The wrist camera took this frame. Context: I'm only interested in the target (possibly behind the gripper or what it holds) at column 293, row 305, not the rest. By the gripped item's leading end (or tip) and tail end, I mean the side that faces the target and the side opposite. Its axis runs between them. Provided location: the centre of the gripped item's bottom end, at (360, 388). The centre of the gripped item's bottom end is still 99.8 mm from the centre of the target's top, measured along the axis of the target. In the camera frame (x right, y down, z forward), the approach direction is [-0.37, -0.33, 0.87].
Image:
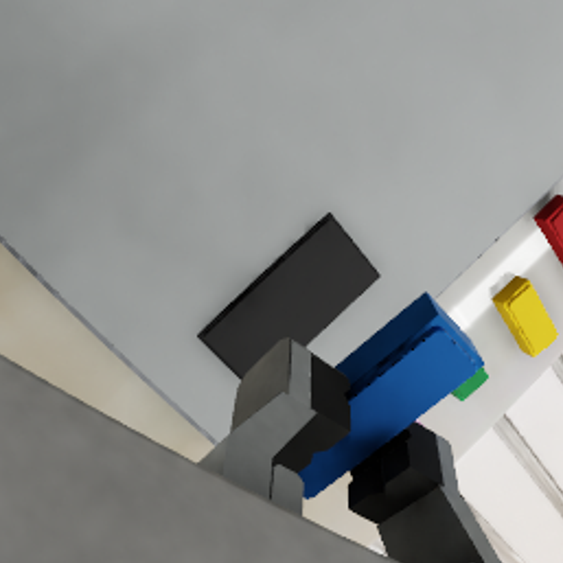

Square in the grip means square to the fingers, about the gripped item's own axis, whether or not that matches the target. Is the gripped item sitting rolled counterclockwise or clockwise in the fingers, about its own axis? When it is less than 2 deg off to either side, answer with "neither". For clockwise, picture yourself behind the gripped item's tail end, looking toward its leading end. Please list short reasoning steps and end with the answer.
Across its leading end, its midline runs from (278, 453) to (449, 315)
Square in the fingers, that would run from (289, 460) to (439, 306)
So it's rolled about 8° clockwise
Answer: clockwise

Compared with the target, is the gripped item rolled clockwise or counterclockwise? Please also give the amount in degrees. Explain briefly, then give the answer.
Across its leading end, its midline runs from (278, 453) to (449, 315)
Matched to the target, that would run from (271, 447) to (455, 323)
So it's rolled about 6° counterclockwise
Answer: counterclockwise, 6 deg

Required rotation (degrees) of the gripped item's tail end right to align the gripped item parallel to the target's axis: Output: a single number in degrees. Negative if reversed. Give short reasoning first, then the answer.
Leading end at (360, 388)
10 mm back along its center line: (368, 416)
If it were straight, that would be at (379, 405)
The difference has a component of 10.1 px left
At about 4.72 px/mm, that's 10.1 / 4.72 = 2.1 mm
Its tail end leans asin(2.1 / 10) = 12° that way, so its leading end points right
Answer: 12

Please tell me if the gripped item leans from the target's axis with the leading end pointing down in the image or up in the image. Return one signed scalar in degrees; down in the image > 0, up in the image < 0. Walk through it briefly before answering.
Leading end at (360, 388)
10 mm back along its center line: (368, 416)
If it were straight, that would be at (379, 405)
The difference has a component of 10.5 px down in the image
At about 4.65 px/mm, that's 10.5 / 4.65 = 2.3 mm
Its tail end leans asin(2.3 / 10) = 13° that way, so its leading end points up in the image
Answer: -13

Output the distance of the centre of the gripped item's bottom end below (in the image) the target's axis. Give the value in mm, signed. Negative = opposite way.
-7.8

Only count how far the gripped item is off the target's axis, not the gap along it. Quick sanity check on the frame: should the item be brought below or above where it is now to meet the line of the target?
Below

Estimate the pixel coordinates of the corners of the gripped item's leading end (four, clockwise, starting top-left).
(252, 434), (426, 290), (471, 339), (303, 471)

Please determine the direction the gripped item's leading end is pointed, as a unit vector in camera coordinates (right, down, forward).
[-0.15, -0.55, 0.82]

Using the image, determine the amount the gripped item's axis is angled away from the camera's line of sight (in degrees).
36 deg

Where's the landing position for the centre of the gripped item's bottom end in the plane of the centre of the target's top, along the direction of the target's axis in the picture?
(250, 288)

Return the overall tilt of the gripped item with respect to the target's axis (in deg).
18 deg
